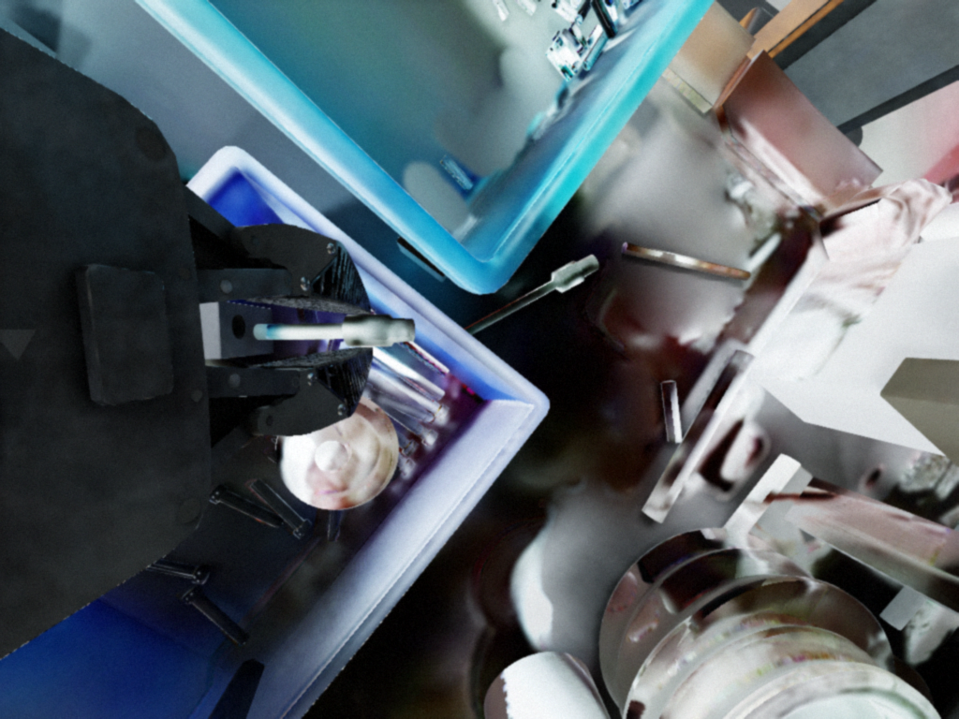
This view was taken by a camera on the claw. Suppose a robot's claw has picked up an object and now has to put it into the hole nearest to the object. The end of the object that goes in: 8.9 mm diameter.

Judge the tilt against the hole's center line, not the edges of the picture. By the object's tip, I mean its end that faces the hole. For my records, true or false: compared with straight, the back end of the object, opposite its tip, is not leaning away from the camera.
True

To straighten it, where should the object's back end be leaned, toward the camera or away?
It should be leaned away from the camera.

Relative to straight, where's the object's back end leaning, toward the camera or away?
It's leaning toward the camera.

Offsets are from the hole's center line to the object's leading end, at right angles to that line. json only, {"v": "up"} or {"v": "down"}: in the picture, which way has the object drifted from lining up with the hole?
{"v": "down"}

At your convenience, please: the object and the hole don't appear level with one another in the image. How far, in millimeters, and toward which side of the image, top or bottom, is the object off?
Toward the bottom, 2.7 mm

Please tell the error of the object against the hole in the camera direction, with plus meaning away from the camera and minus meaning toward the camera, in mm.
+10.7 mm
